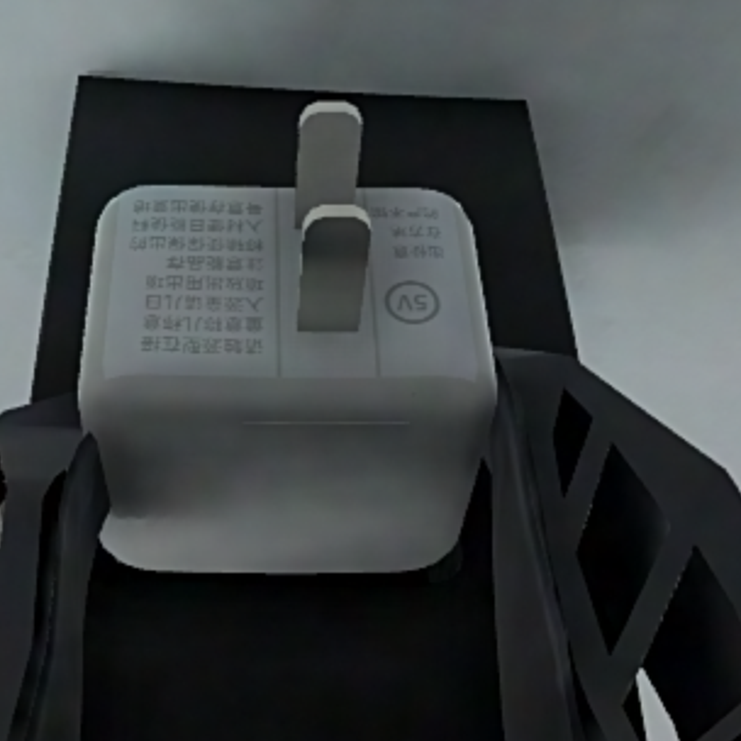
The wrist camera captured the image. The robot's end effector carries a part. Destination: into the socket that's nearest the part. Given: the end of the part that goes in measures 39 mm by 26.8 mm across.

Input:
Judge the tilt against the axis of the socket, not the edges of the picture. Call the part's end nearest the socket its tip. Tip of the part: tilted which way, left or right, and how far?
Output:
3.3° to the right

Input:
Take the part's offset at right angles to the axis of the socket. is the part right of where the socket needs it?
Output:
no

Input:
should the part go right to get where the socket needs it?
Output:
yes

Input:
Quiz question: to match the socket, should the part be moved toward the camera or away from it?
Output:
Away from it

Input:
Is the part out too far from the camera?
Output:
No
